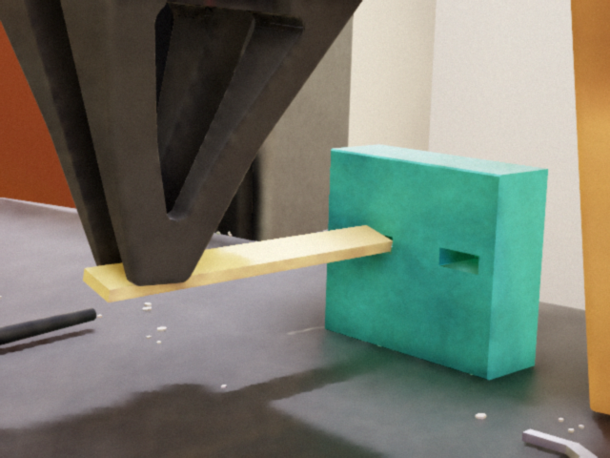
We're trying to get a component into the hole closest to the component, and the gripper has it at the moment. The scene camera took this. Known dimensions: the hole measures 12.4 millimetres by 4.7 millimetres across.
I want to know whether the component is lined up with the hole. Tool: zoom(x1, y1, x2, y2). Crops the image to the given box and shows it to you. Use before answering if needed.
zoom(280, 140, 480, 340)
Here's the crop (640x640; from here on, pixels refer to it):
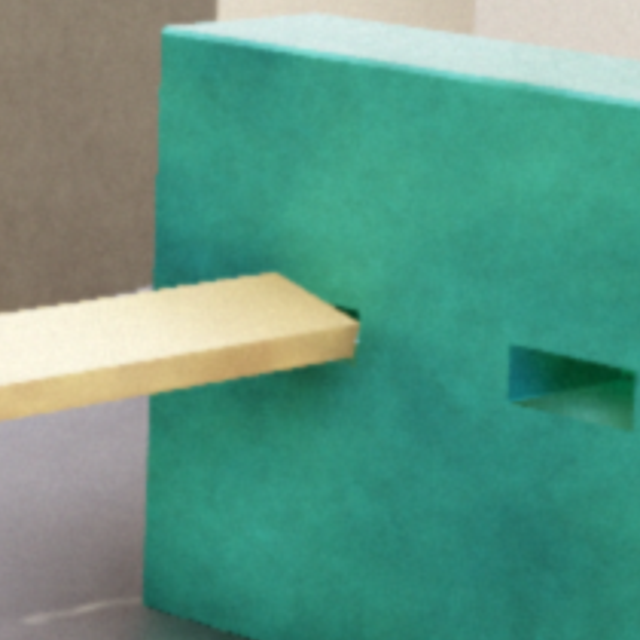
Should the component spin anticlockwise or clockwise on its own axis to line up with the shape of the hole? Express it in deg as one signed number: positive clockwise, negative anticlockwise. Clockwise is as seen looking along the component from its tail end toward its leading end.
-14
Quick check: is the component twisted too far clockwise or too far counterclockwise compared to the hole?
clockwise
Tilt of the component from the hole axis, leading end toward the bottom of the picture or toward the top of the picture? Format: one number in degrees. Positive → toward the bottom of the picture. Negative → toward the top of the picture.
0
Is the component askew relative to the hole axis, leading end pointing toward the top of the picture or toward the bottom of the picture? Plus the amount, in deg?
0°
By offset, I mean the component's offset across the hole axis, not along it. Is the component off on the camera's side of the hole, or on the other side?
the camera's side
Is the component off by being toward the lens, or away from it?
Toward the lens, 2 mm.
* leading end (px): x=316, y=313
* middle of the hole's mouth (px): x=302, y=326
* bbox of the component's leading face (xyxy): [268, 271, 366, 356]
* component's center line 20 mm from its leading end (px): x=140, y=342
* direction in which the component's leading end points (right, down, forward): [0.73, -0.11, 0.67]
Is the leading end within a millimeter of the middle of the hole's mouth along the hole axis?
yes
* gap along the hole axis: 1 mm
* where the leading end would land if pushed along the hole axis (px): x=321, y=312
